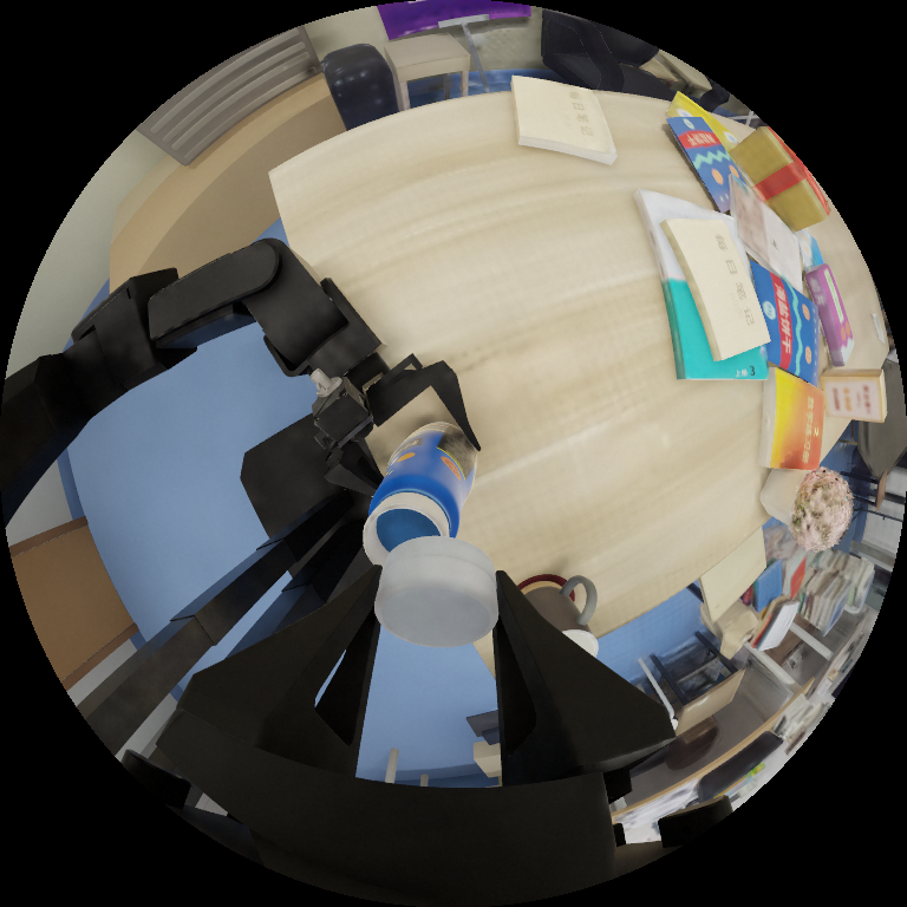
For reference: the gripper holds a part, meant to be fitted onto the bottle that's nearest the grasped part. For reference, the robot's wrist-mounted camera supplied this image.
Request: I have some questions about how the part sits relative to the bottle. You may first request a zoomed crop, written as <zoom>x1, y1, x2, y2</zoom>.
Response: <zoom>290, 440, 560, 710</zoom>
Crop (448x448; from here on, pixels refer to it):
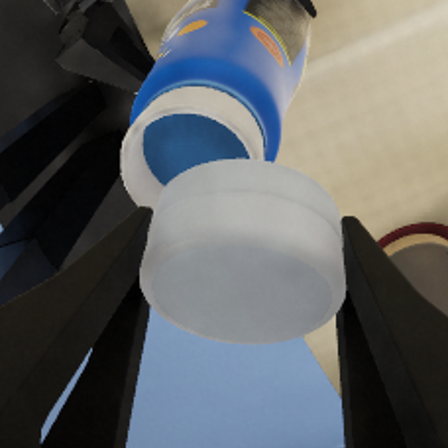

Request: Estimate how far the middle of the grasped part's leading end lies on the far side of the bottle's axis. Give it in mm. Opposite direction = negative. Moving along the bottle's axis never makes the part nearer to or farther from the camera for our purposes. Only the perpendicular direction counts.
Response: +3.9

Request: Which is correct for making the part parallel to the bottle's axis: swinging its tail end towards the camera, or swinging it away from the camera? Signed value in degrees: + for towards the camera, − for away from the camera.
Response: +17

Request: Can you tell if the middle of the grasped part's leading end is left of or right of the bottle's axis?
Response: Right

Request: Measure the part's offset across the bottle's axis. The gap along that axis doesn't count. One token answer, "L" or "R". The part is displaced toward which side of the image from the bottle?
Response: R

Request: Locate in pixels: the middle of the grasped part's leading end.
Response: [247, 225]

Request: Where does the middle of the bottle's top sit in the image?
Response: [189, 172]

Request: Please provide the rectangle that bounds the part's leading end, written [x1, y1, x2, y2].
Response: [155, 156, 340, 278]

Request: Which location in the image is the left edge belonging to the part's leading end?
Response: [155, 207]

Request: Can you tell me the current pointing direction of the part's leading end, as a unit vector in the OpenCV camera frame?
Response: [0.02, -0.44, 0.90]

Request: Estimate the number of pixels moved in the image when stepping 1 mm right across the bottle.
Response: 4.2

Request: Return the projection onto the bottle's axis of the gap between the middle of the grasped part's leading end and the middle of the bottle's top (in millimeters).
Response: 11.6 mm

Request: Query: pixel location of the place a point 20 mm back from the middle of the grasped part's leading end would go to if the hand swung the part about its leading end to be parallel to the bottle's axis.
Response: [242, 278]

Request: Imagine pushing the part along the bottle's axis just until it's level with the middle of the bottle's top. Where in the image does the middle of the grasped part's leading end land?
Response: [249, 201]
